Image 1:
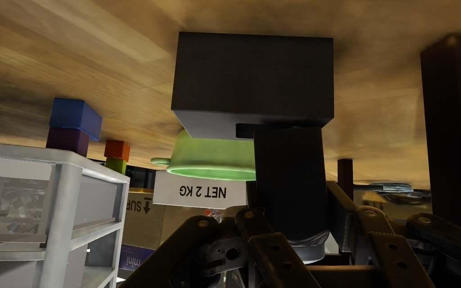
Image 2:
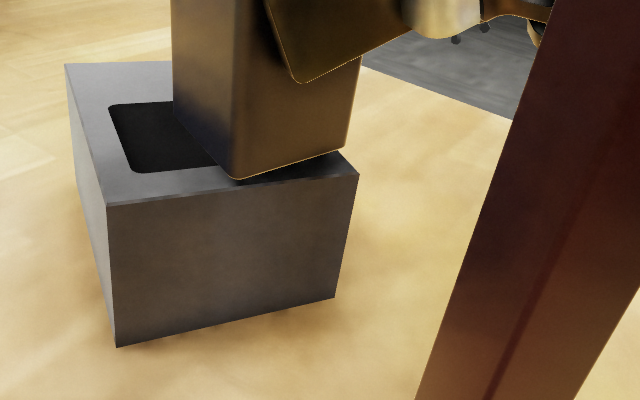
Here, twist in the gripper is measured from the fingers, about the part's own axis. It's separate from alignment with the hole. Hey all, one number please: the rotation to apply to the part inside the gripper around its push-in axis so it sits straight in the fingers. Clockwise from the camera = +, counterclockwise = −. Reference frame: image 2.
11.1°
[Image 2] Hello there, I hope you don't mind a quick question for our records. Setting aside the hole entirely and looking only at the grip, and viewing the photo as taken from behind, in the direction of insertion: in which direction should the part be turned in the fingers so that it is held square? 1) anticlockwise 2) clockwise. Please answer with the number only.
2
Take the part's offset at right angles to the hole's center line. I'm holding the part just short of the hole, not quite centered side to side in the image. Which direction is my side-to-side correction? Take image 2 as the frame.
Leftward.
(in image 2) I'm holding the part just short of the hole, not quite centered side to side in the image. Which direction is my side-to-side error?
Rightward.
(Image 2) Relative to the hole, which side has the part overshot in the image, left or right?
Right
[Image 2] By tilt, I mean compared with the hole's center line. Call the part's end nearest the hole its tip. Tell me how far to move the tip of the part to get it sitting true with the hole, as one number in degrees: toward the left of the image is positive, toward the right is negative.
1.7°
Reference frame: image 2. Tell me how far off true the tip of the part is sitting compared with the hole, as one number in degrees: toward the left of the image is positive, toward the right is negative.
-1.7°
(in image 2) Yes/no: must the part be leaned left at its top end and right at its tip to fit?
no
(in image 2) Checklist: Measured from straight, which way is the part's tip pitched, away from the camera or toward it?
The tip is pitched 5.4° away from the camera.
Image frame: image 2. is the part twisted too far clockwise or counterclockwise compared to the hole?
counterclockwise
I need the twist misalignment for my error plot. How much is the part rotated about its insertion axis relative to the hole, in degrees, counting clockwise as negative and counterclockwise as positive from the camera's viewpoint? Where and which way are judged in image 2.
10.7°
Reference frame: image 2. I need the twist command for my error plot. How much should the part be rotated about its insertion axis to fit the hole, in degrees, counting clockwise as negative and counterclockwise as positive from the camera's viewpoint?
-10.7°
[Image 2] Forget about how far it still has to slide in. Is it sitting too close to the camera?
Yes
